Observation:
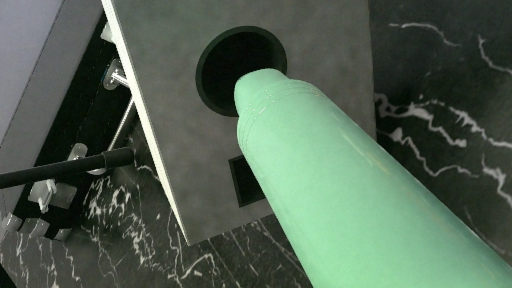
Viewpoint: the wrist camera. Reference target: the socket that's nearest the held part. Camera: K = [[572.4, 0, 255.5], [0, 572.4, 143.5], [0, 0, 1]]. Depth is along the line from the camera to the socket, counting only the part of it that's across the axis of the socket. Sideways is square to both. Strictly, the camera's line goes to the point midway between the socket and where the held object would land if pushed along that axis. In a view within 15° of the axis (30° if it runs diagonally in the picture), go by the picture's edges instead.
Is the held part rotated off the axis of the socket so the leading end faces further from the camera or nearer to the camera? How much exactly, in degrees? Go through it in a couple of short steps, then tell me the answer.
If it were straight, the held part would be seen about 32° from end-on
It's seen about 25° from end-on
Its tail end leans 32 - 25 = 7° nearer to the camera, so its leading end points further from the camera
Answer: further, 7°

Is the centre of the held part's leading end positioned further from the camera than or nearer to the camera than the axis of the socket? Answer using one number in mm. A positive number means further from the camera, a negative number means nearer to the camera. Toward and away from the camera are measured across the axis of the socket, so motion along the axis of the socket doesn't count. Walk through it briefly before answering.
Leading end at (255, 88), socket at (242, 73)
Gap along the axis ≈ 17.6 mm
Pushed straight in, it lands at (239, 70)
Its miss has a component of 3.5 px nearer to the camera
Scale that way ≈ 2.17 px/mm
Offset = 3.5 / 2.17 = 1.6 mm
Answer: -1.6

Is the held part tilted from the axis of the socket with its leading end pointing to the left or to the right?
right

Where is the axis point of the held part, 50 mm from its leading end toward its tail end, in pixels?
(299, 144)

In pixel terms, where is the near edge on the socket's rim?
(216, 44)

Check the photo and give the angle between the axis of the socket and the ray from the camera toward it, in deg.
30°

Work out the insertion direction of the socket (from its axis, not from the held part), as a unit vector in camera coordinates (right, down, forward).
[-0.36, -0.48, 0.80]

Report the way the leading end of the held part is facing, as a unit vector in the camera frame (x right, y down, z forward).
[-0.26, -0.42, 0.87]

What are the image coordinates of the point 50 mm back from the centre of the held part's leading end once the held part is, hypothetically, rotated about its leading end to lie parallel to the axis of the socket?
(314, 153)
